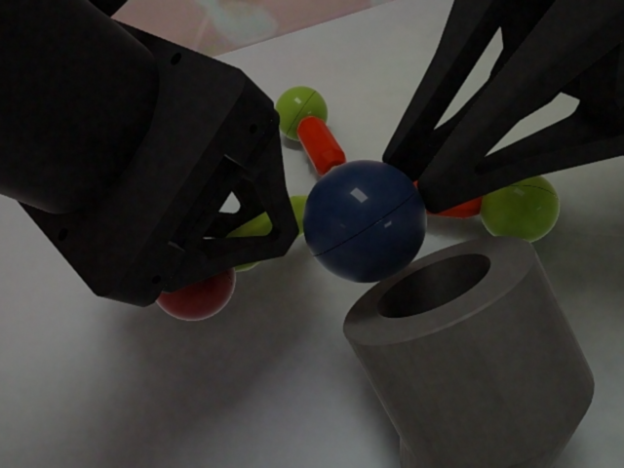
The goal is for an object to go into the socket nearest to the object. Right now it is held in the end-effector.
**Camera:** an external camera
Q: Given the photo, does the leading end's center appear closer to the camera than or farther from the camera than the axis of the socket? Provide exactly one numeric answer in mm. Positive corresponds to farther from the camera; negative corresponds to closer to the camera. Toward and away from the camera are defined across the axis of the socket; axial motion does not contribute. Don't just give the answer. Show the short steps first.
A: Leading end at [396, 272], socket at [431, 284]
Gap along the axis ≈ 8.7 mm
Pushed straight in, it lands at [409, 298]
Its miss has a component of 3.5 px closer to the camera
Scale that way ≈ 1.2 px/mm
Offset = 3.5 / 1.2 = 2.9 mm
Answer: -2.9
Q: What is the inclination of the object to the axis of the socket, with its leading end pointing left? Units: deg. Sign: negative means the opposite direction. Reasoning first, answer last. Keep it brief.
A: Leading end at [396, 272]
30 mm back along its center line: [339, 184]
If it were straight, that would be at [348, 179]
The difference has a component of 10.5 px left
At about 3.59 px/mm, that's 10.5 / 3.59 = 2.9 mm
Its tail end leans asin(2.9 / 30) = 6° that way, so its leading end points right
Answer: -6
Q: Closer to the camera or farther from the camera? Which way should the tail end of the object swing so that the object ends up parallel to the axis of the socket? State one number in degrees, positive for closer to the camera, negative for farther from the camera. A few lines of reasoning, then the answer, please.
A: If it were straight, the object would be seen about 73° from end-on
It's seen about 77° from end-on
Its tail end leans 77 - 73 = 4° farther from the camera, so its leading end points closer to the camera
Answer: 4
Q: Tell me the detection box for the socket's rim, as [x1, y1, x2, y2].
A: [377, 253, 490, 317]
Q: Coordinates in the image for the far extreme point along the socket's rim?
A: [421, 268]
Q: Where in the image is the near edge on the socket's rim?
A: [443, 304]
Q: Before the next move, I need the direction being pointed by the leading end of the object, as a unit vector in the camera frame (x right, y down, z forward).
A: [0.55, 0.83, 0.07]
